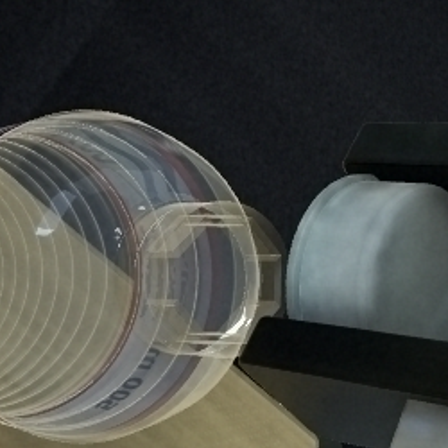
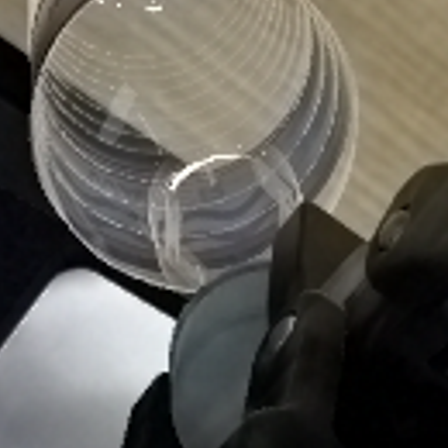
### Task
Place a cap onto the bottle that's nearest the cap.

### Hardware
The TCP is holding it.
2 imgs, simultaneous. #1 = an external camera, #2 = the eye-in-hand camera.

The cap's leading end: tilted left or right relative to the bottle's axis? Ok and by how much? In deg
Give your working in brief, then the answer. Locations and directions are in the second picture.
Leading end at (276, 358)
10 mm back along its center line: (275, 398)
If it were straight, that would be at (290, 402)
The difference has a component of 13.1 px left
At about 7.81 px/mm, that's 13.1 / 7.81 = 1.7 mm
Its rear end leans asin(1.7 / 10) = 10° that way, so its leading end points right
Answer: 10 degrees right
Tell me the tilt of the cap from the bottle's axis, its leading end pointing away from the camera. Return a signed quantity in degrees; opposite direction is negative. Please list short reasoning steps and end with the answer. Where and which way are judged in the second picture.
Leading end at (276, 358)
10 mm back along its center line: (275, 398)
If it were straight, that would be at (290, 402)
The difference has a component of 7.6 px toward the camera
At about 6.74 px/mm, that's 7.6 / 6.74 = 1.1 mm
Its rear end leans asin(1.1 / 10) = 6° that way, so its leading end points away from the camera
Answer: +6
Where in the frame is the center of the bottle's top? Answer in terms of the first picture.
(228, 279)
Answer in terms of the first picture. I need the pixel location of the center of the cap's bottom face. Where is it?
(357, 280)
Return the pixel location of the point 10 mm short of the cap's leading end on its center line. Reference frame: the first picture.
(415, 285)
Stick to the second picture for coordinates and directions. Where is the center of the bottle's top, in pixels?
(235, 239)
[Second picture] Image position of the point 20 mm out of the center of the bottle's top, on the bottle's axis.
(256, 305)
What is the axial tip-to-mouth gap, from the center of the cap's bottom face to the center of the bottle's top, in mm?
33.2
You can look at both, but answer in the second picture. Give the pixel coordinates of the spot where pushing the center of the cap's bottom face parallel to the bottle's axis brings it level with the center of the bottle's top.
(238, 241)
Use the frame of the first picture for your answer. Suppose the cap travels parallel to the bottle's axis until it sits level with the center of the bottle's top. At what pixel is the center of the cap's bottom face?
(225, 278)
